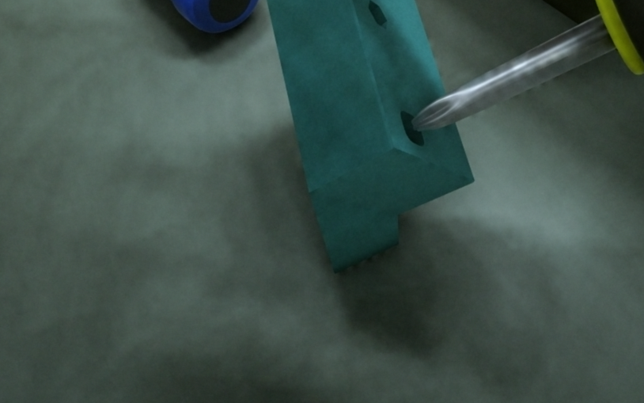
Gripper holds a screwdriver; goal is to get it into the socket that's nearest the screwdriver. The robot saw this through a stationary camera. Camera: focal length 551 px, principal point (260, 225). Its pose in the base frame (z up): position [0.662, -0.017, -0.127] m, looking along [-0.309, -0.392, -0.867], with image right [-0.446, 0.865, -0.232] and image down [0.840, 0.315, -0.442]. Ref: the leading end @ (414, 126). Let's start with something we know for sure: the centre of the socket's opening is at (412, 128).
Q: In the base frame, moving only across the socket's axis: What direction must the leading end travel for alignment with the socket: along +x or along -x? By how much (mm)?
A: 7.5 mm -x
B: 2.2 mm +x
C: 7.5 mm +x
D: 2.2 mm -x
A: D

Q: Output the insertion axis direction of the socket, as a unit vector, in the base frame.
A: [0.41, -0.73, -0.55]

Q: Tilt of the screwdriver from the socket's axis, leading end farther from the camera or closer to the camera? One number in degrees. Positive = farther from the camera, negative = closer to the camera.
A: +2.6

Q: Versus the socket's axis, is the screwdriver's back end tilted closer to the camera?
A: yes

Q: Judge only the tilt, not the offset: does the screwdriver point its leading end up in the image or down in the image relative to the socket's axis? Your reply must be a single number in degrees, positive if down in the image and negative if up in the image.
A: -1.9

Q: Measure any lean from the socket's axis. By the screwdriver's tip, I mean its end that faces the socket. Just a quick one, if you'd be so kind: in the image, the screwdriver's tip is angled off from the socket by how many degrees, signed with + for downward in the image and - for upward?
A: -1.9°

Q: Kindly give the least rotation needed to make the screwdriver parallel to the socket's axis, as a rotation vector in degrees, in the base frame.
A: [0, -2, 3]

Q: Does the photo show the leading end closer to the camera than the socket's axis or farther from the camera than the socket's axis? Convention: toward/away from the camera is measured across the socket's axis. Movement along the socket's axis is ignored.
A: closer

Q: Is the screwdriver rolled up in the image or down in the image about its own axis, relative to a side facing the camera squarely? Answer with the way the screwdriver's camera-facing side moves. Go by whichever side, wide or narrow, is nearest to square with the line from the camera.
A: up
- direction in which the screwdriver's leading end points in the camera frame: [-0.68, 0.31, 0.67]
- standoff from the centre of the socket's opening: 1.9 mm
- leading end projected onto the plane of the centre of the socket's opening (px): (407, 130)
